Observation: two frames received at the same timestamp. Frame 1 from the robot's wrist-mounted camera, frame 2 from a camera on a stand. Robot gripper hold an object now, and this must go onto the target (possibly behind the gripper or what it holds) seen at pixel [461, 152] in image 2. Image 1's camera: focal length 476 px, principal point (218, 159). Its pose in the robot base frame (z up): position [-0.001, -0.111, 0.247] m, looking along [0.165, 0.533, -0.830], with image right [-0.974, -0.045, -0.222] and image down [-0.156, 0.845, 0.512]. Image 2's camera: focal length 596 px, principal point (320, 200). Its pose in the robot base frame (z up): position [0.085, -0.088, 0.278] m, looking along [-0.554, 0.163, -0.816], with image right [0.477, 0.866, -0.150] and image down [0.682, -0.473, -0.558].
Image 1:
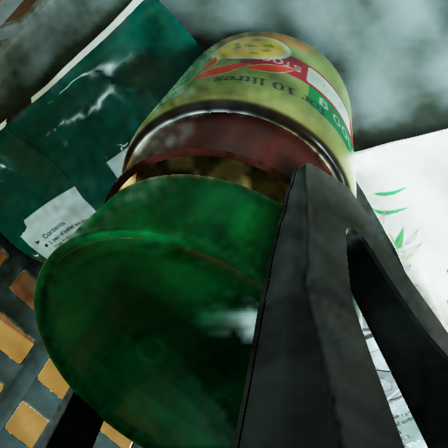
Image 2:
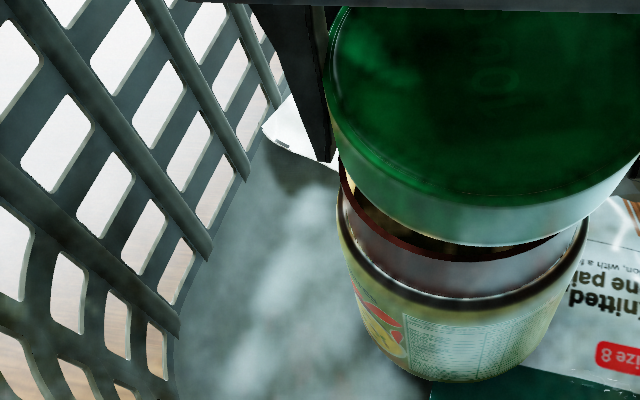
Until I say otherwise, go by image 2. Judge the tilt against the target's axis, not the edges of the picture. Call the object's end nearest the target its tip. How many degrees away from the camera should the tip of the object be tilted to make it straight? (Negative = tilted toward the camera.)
-7°
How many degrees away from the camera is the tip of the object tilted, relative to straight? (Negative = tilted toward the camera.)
7°
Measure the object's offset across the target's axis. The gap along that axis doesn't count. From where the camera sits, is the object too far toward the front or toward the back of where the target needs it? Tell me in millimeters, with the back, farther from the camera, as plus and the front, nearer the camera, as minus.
+4.7 mm
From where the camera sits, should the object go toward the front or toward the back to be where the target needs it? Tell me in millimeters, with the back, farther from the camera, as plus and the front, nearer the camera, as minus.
-4.7 mm
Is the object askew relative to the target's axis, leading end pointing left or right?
Left
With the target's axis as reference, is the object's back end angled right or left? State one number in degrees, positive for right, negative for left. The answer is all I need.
+3
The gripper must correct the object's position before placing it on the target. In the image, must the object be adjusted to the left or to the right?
To the left
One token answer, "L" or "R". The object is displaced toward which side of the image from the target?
R
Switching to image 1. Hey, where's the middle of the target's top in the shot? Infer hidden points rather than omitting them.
(215, 255)
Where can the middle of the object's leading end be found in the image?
(212, 300)
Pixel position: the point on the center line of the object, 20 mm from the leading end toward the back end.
(176, 371)
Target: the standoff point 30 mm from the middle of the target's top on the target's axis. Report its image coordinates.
(179, 363)
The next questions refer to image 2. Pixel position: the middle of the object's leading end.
(478, 111)
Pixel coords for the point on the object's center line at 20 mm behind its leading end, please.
(488, 53)
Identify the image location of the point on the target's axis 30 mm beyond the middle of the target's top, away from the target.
(467, 56)
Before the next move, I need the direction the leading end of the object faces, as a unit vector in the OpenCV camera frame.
[0.13, 0.44, 0.89]
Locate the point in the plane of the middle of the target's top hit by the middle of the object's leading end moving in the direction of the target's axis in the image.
(475, 137)
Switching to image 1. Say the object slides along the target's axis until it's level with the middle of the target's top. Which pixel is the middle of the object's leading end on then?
(221, 272)
